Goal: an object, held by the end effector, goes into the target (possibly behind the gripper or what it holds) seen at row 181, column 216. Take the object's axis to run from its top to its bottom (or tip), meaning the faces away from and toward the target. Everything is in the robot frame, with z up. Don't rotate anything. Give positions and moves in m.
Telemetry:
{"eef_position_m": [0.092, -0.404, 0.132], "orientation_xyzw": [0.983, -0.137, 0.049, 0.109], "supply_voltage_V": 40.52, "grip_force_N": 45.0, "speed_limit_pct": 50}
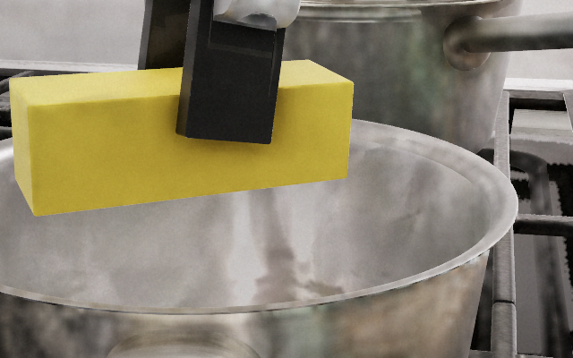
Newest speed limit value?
50%
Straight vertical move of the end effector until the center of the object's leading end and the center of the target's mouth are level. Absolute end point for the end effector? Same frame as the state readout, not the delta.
[0.092, -0.404, 0.129]
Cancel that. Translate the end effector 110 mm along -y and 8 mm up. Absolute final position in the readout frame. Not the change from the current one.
[0.092, -0.514, 0.140]
